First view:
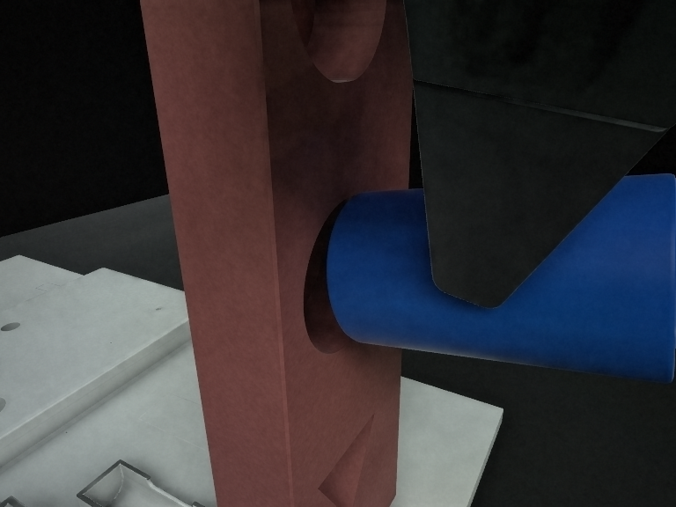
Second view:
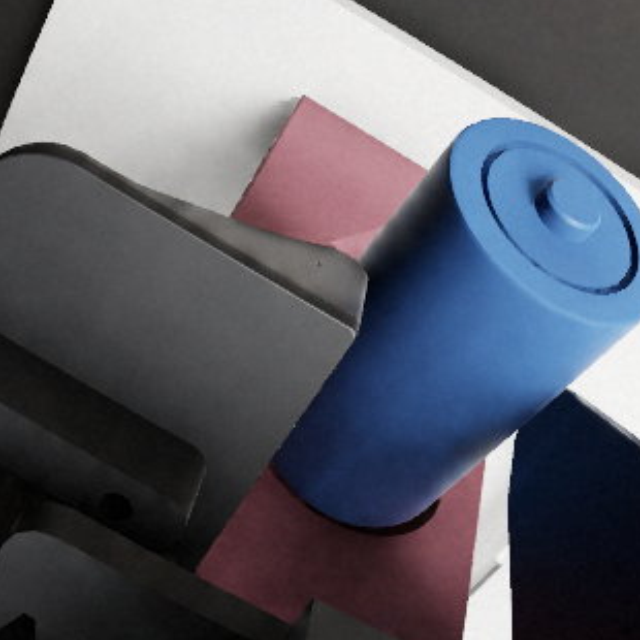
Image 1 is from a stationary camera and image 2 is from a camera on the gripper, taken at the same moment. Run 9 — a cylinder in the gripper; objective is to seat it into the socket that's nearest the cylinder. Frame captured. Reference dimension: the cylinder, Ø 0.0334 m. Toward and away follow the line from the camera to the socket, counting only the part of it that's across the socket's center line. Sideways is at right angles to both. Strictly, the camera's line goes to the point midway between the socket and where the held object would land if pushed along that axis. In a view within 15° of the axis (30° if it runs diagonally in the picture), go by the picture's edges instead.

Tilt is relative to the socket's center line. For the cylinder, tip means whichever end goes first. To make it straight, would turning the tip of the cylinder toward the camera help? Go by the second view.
Yes
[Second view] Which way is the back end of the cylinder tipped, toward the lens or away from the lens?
Toward the lens
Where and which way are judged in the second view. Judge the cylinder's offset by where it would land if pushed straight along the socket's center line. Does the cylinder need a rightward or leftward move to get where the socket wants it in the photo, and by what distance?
Rightward, 0.6 mm
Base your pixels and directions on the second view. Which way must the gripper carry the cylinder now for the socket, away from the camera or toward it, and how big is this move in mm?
Away from the camera, 2.7 mm.
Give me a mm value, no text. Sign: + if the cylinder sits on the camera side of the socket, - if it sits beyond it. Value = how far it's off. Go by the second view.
2.7
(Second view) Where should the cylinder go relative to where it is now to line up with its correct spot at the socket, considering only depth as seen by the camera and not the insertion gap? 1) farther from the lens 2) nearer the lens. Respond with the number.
1
